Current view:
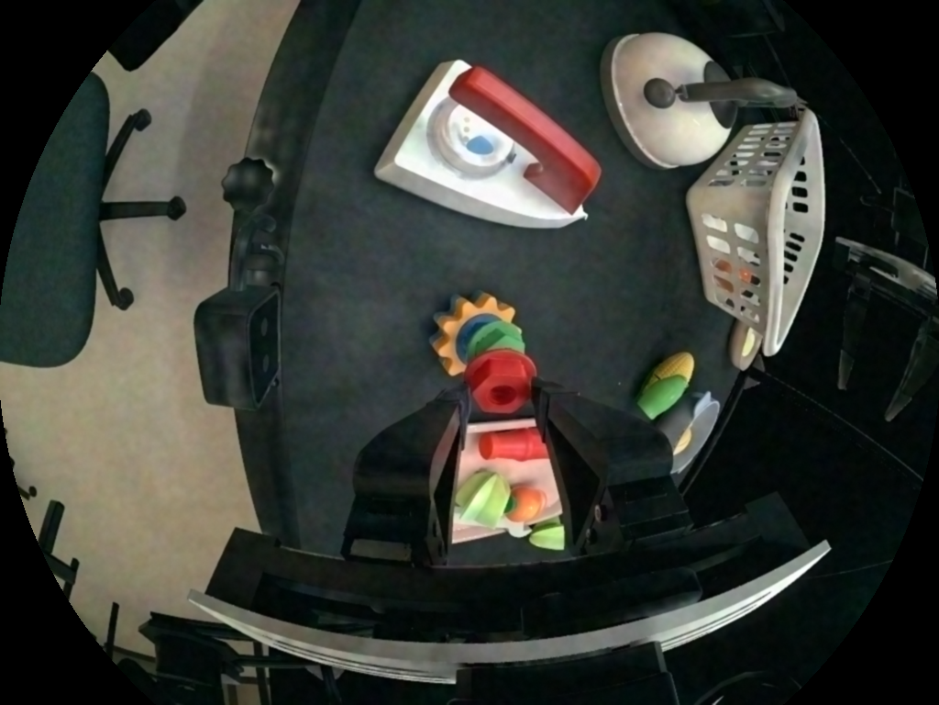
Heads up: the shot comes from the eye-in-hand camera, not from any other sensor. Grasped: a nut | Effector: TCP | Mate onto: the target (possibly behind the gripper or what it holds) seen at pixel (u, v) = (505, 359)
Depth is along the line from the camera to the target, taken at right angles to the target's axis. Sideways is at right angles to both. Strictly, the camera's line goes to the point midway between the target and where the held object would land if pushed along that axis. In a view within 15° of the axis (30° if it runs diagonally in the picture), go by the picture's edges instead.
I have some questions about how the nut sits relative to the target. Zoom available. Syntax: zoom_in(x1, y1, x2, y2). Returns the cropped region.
zoom_in(410, 300, 580, 470)
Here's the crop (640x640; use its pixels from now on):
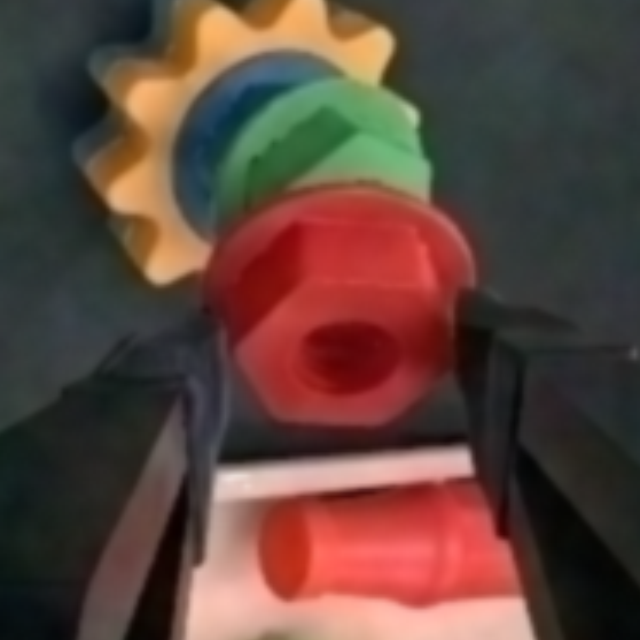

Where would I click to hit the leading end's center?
(337, 286)

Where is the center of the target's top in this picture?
(357, 222)

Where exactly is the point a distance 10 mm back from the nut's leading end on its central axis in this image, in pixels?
(343, 343)

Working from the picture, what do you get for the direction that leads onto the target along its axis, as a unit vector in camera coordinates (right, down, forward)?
[-0.39, -0.40, 0.83]

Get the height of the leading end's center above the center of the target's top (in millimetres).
15 mm

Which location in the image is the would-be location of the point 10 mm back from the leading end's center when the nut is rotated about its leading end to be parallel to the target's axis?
(376, 324)

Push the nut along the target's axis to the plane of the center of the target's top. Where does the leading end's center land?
(286, 237)

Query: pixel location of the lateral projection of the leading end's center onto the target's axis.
(411, 269)

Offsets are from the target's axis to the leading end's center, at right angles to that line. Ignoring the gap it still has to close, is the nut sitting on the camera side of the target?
Yes

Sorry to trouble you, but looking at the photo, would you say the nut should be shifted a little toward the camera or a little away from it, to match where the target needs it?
away

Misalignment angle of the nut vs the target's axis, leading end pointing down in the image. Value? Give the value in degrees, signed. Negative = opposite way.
-25.7

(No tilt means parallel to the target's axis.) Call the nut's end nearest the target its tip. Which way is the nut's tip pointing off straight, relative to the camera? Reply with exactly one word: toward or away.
away

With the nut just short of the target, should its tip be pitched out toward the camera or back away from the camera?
Out toward the camera
